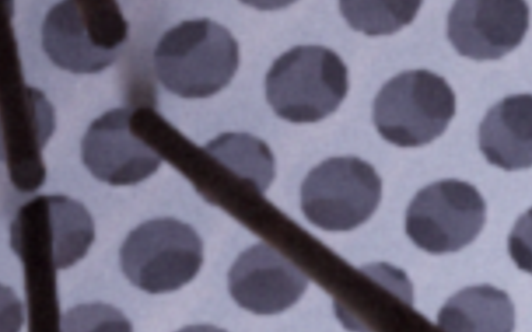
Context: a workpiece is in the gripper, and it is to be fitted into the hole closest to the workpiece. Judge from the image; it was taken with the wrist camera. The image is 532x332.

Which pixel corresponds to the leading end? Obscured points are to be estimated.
(144, 124)
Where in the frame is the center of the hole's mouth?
(123, 146)
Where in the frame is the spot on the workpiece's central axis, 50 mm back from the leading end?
(304, 250)
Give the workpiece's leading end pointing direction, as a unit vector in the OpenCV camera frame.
[-0.26, -0.15, 0.95]
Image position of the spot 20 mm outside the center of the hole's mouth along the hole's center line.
(153, 238)
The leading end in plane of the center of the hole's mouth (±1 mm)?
yes
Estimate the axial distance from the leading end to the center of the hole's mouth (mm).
0.9 mm
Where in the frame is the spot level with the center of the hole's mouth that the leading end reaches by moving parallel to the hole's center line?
(143, 120)
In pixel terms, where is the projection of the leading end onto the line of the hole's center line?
(125, 150)
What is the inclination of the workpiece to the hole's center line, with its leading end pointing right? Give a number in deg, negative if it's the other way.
-9
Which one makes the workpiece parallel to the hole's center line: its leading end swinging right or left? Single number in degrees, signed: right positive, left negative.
9
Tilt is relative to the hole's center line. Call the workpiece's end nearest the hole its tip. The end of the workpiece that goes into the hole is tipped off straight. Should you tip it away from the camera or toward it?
toward
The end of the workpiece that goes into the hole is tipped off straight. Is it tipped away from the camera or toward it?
away
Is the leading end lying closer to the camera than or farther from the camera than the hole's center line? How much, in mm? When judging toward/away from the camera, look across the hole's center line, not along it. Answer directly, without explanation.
closer, 1.9 mm
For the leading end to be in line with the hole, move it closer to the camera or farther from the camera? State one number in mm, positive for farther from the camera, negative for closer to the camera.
1.9
